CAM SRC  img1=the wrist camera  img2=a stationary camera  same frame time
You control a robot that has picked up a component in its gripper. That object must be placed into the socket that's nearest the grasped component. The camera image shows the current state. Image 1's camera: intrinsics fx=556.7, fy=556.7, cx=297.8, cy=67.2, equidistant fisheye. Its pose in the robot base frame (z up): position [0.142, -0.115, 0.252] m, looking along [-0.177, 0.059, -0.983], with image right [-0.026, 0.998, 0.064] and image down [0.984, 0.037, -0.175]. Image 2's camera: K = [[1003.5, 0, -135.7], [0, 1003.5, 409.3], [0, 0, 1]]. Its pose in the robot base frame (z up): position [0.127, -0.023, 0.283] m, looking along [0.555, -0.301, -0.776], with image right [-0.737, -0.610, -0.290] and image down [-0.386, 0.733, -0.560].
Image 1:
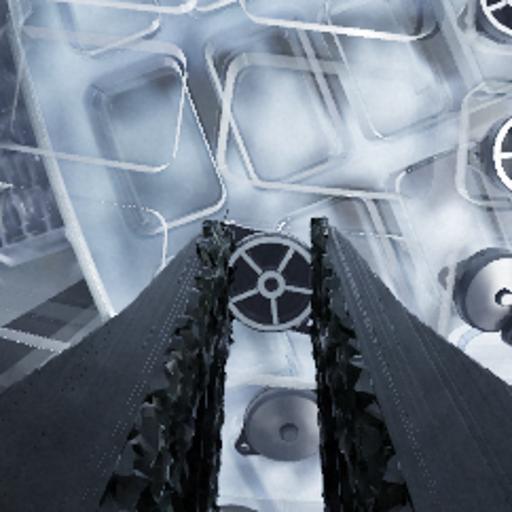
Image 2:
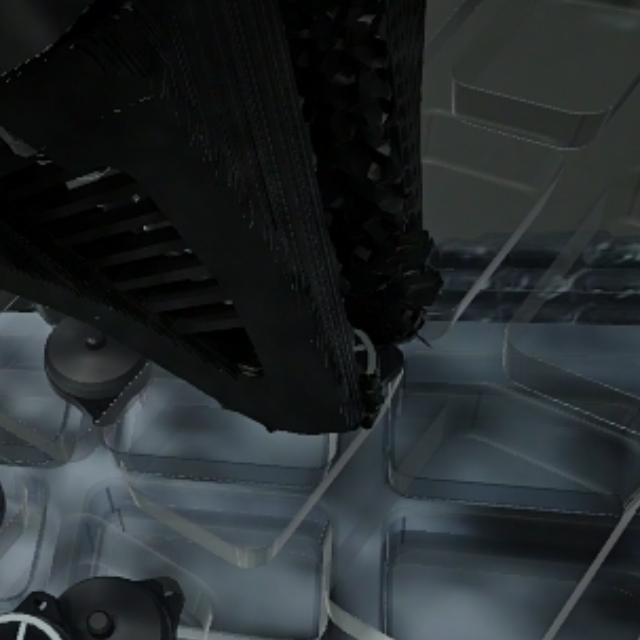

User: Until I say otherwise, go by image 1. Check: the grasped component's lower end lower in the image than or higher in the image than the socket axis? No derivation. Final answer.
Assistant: Higher

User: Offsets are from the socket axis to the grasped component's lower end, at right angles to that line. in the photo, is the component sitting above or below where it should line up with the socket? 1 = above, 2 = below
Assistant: 1

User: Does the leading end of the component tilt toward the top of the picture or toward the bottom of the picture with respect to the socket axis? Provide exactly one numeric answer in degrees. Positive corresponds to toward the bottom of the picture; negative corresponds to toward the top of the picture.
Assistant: 2

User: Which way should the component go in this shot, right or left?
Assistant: It should go right.

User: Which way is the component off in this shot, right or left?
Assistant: It's off to the left.
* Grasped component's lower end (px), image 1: (271, 278)
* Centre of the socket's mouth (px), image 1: (309, 295)
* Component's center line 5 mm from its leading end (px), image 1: (271, 283)
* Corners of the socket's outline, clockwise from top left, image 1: (207, 216), (423, 236), (406, 363), (194, 347)
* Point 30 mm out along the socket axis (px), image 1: (327, 343)
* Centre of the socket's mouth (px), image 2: (260, 413)
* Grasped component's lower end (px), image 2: (306, 382)
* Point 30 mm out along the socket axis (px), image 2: (263, 285)
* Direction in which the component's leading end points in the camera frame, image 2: [0.26, 0.55, 0.79]
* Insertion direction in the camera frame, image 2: [0.29, 0.56, 0.78]
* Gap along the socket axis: 1.2 mm
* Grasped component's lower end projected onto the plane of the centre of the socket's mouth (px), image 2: (306, 386)
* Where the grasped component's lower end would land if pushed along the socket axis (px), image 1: (271, 277)
